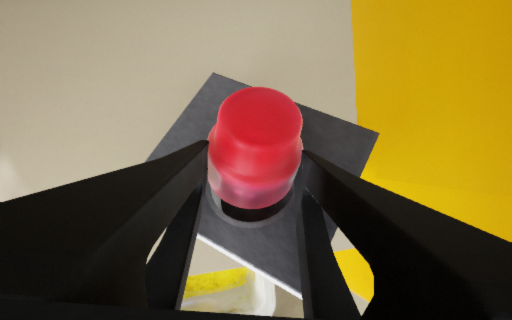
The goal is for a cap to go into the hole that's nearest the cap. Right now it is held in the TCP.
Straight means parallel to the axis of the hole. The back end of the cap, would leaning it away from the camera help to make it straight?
No
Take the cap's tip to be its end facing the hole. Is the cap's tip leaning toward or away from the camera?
It's leaning toward the camera.
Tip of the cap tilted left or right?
Left
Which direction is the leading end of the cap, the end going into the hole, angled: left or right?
left
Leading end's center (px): (250, 169)
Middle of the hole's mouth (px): (252, 178)
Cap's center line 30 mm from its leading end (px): (260, 112)
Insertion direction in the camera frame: [0.12, 0.45, 0.89]
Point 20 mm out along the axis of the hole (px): (245, 156)
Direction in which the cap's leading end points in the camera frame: [-0.11, 0.62, 0.77]
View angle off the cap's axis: 37.3°
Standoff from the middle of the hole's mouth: 7.4 mm
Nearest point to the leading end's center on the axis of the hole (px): (250, 171)
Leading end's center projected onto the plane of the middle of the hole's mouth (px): (253, 177)
